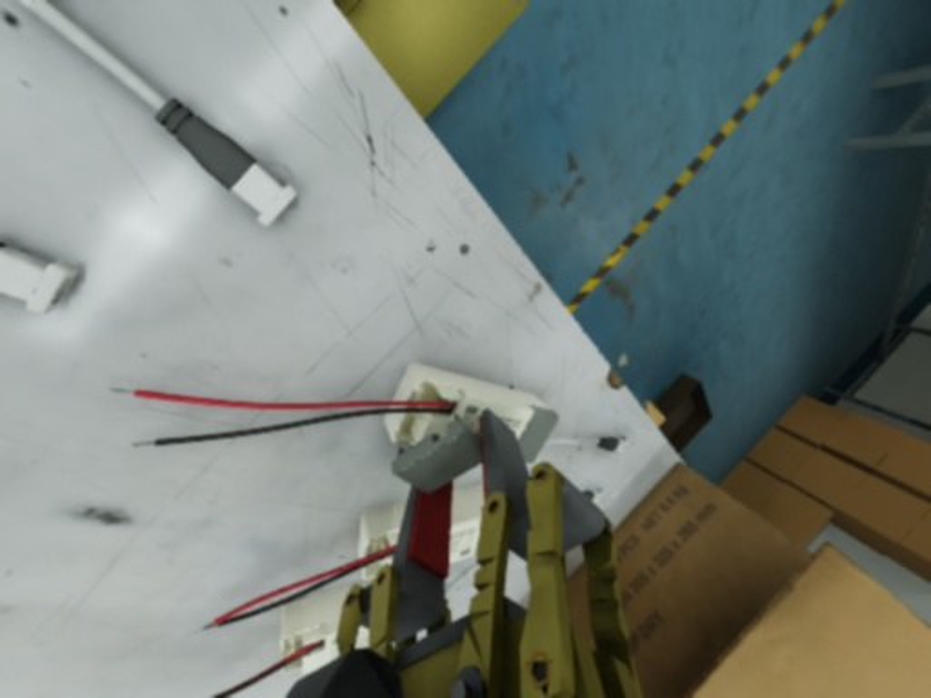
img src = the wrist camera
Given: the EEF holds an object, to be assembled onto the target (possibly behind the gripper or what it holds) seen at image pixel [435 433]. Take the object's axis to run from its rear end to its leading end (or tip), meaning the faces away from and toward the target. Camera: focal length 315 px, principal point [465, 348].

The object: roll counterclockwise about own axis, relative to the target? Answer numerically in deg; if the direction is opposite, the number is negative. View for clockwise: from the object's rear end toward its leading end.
-25

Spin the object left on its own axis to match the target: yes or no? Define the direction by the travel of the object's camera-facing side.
yes

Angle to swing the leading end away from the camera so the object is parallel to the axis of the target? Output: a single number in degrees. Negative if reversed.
3

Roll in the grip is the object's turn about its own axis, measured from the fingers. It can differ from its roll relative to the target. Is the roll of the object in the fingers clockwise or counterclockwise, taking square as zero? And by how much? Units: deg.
clockwise, 8 degrees

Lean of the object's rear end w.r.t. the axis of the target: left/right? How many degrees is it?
left, 17 degrees

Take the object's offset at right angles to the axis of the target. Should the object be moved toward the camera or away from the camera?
away from the camera

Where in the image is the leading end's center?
[439, 439]

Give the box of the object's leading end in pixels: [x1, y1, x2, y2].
[398, 411, 479, 464]

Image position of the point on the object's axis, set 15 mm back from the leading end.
[443, 464]

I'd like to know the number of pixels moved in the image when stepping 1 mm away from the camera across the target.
1.4

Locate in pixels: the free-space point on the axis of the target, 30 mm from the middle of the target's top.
[457, 473]

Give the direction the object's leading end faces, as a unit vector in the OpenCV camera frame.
[-0.18, -0.57, 0.80]

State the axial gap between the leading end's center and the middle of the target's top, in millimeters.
8.2 mm

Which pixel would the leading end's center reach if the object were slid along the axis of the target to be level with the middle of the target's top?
[434, 429]

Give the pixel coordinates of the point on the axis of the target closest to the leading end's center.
[440, 442]

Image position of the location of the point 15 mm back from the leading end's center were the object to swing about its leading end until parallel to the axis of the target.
[451, 459]

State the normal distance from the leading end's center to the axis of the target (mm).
2.5 mm
